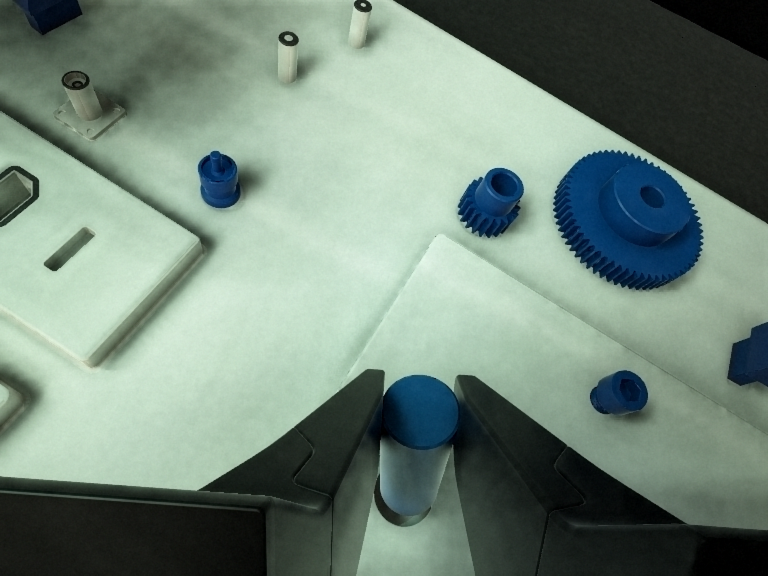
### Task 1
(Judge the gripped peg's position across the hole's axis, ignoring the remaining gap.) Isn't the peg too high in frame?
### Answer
Yes

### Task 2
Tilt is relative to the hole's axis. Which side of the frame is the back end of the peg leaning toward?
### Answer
Left

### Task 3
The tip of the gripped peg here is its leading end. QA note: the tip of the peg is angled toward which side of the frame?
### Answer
Right

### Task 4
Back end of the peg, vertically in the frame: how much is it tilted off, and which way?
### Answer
14°, up

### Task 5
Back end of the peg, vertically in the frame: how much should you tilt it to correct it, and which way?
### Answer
14°, down

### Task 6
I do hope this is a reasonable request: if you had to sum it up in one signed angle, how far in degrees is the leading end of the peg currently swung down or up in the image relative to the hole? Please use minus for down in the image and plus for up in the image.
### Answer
-14°
